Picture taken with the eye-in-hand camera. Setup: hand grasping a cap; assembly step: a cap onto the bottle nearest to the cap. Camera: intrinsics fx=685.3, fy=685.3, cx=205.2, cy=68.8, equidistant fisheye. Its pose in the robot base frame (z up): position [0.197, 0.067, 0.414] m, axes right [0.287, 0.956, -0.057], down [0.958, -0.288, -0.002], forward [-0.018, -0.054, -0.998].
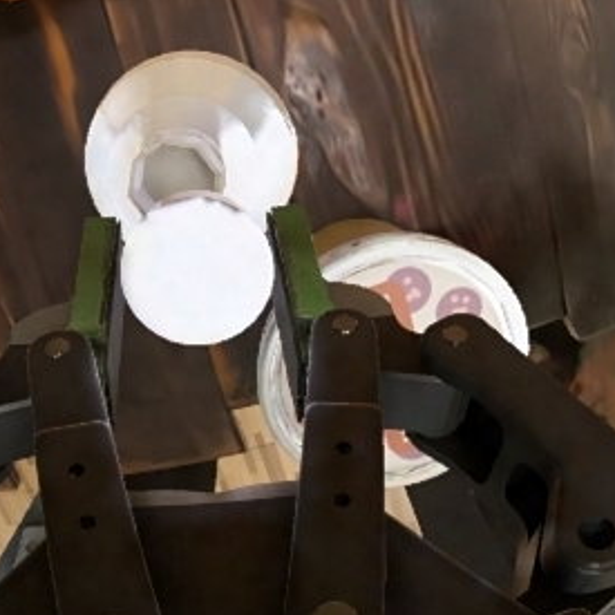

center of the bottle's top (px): (173, 185)
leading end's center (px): (197, 257)
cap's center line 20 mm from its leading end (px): (196, 273)
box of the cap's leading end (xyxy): [129, 190, 265, 322]
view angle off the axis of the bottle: 11°
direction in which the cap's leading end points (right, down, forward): [0.00, 0.10, 0.99]
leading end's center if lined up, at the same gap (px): (160, 207)
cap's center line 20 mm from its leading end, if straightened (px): (191, 282)
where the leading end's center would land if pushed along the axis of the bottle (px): (205, 228)
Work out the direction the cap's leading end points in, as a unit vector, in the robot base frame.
[0.08, -0.09, -0.99]
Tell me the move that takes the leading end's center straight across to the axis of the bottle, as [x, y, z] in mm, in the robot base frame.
[-14.4, -5.0, 0.0]
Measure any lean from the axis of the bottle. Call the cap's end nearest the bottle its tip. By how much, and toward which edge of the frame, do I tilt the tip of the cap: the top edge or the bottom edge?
6° toward the top edge
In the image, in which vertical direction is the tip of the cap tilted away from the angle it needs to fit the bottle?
Down
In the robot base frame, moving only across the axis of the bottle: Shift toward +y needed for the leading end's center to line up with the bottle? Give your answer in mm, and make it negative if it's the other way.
-5.0
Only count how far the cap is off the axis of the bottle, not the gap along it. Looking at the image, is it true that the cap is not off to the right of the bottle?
No
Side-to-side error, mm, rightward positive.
8.9 mm
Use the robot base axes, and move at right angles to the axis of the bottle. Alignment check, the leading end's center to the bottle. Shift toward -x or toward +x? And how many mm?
-x, 14.4 mm
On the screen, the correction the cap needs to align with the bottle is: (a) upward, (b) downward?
(a) upward
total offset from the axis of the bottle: 15.2 mm
